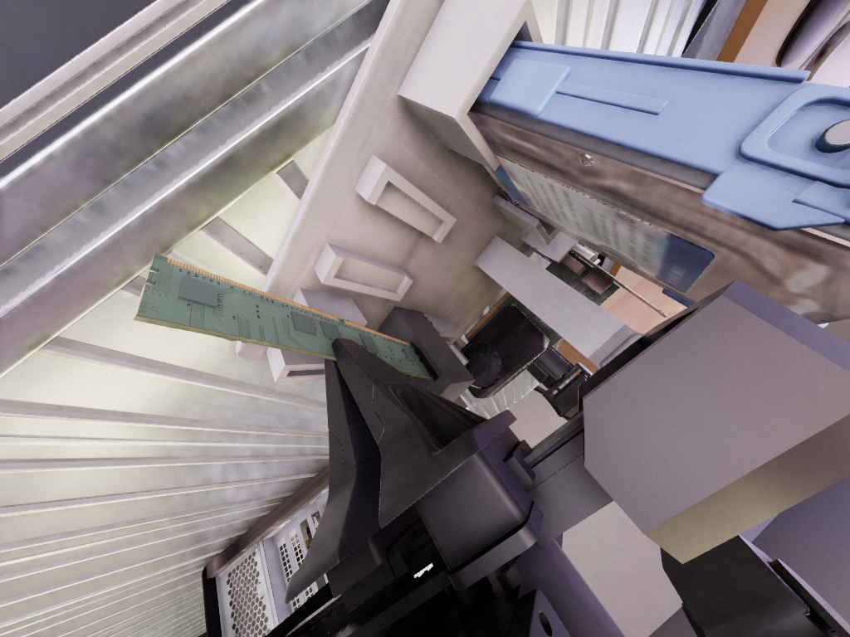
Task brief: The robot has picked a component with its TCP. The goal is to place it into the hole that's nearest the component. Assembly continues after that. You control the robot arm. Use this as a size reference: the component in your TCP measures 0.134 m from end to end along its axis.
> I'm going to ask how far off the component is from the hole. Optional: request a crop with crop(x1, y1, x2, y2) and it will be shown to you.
crop(200, 230, 470, 500)
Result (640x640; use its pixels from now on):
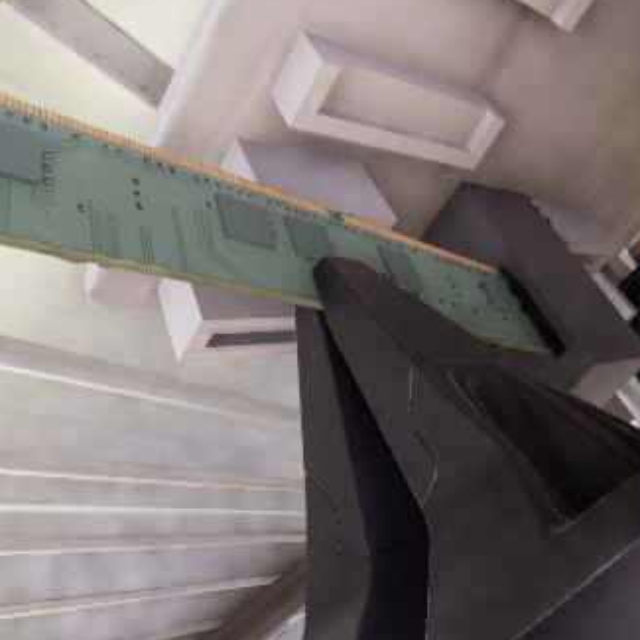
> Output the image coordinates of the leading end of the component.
[523, 310]
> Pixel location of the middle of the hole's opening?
[528, 309]
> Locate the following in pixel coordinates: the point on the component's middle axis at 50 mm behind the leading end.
[393, 272]
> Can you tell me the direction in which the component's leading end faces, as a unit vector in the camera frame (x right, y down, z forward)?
[0.57, 0.29, 0.77]
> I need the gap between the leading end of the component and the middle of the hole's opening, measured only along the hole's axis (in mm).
2.2 mm
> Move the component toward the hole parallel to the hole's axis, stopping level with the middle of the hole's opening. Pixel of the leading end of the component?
[528, 309]
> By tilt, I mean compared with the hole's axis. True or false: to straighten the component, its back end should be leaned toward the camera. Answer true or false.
false
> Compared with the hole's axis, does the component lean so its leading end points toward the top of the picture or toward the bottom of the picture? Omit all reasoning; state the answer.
down
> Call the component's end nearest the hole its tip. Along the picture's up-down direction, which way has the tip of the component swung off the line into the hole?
Downward
